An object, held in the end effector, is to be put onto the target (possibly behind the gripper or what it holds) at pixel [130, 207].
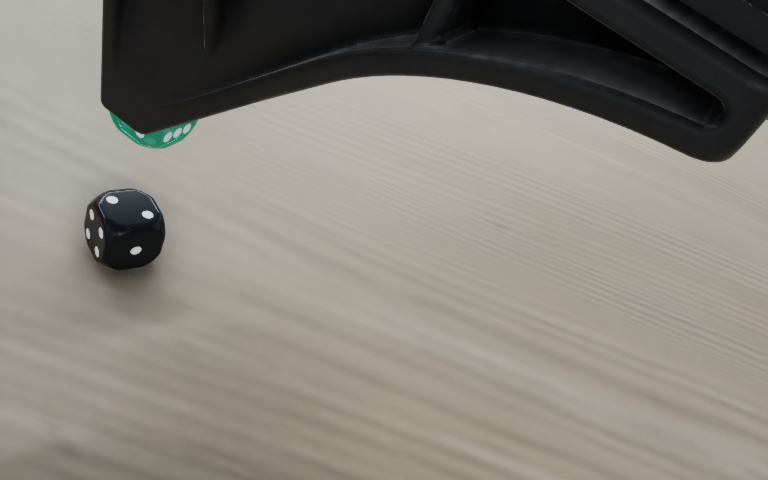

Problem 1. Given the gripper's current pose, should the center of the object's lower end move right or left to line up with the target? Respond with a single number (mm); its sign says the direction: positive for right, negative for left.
-0.3

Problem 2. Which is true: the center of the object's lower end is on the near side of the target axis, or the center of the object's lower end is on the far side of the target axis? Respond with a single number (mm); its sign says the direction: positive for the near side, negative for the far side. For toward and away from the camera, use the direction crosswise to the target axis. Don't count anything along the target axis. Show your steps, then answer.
Bottom at x=149, y=129, target at x=130, y=207
Gap along the axis ≈ 17.2 mm
Pushed straight on, it lands at x=135, y=188
Its miss has a component of 19.7 px to the far side
Scale that way ≈ 2.83 px/mm
Offset = 19.7 / 2.83 = 7.0 mm
Final answer: -7.0

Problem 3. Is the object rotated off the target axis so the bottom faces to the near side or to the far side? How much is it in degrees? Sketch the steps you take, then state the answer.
If it were straight, the object would be seen about 55° from end-on
It's seen about 54° from end-on
Its top leans 55 - 54 = 1° to the near side, so its bottom points to the far side
Final answer: 1° to the far side

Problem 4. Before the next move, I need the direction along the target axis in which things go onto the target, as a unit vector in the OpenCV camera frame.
[-0.38, 0.71, 0.60]

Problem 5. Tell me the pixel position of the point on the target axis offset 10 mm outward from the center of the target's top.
x=137, y=173

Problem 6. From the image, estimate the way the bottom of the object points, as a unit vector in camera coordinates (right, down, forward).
[-0.38, 0.69, 0.61]
